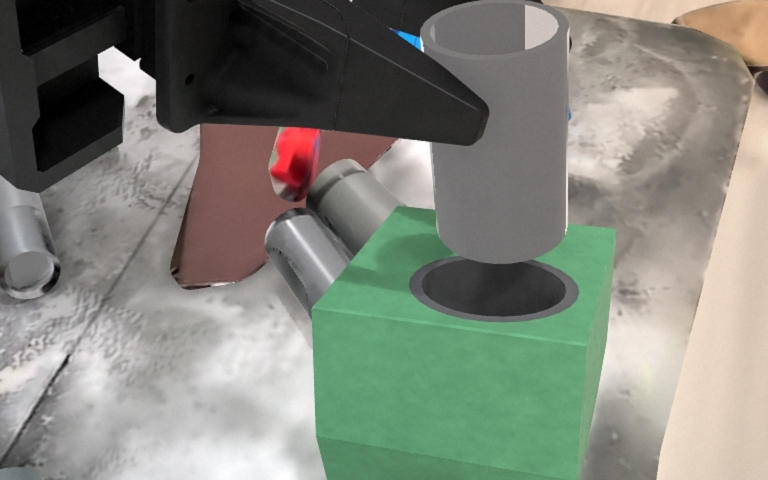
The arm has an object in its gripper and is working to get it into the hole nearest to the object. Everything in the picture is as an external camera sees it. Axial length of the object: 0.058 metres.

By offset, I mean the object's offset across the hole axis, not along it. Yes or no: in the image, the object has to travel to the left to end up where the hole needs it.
Yes

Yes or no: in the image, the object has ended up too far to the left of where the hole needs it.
No

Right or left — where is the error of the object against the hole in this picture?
Right

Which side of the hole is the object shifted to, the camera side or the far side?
The far side, 1.2 mm.

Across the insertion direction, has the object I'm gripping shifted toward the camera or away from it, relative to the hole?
It has shifted away from the camera.

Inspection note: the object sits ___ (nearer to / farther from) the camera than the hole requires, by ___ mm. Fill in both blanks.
Farther from, 1.2 mm

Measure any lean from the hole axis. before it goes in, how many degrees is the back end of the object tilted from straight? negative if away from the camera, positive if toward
+15°

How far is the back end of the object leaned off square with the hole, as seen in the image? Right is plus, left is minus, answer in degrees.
-4°

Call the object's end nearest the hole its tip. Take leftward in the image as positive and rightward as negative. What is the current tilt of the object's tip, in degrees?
-4°

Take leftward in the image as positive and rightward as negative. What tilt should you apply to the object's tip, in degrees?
4°
